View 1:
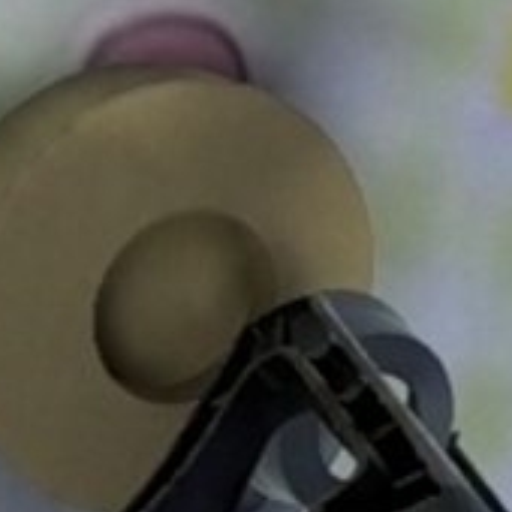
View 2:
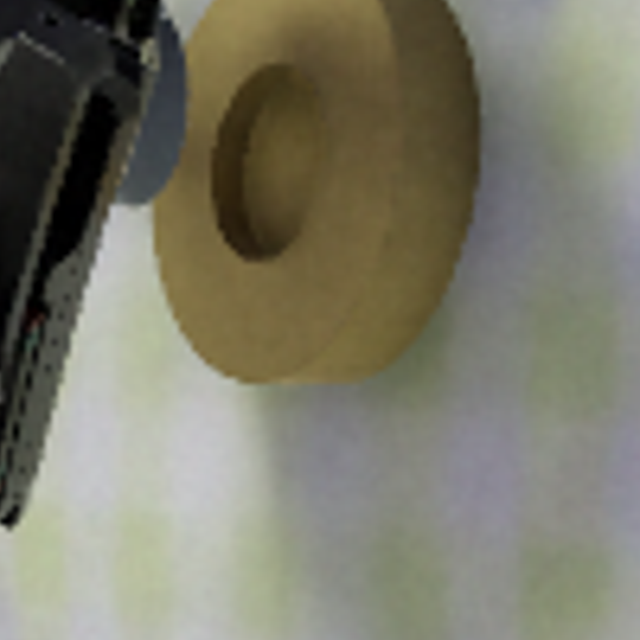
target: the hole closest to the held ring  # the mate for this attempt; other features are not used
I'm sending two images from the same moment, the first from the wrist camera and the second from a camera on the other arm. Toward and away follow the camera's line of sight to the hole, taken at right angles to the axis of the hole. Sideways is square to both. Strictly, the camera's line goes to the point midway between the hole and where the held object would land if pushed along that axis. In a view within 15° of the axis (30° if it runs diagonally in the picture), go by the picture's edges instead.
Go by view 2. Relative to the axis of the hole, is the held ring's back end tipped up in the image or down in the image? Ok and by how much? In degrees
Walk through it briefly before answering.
Leading end at (137, 104)
10 mm back along its center line: (95, 105)
If it were straight, that would be at (96, 98)
The difference has a component of 6.8 px down in the image
At about 5.91 px/mm, that's 6.8 / 5.91 = 1.2 mm
Its back end leans asin(1.2 / 10) = 7° that way, so its leading end points up in the image
=> 7° down
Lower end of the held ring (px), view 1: (324, 396)
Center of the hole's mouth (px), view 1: (189, 308)
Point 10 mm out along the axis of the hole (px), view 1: (216, 326)
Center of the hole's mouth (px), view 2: (265, 161)
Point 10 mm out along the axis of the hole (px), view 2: (228, 156)
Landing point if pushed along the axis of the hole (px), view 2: (276, 125)
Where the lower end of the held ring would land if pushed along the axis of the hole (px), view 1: (216, 325)
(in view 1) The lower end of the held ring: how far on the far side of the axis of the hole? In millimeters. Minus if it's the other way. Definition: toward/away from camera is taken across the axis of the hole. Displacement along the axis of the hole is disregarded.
7.1
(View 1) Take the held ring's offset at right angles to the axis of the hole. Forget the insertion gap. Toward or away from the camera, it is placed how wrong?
Too far away from the camera
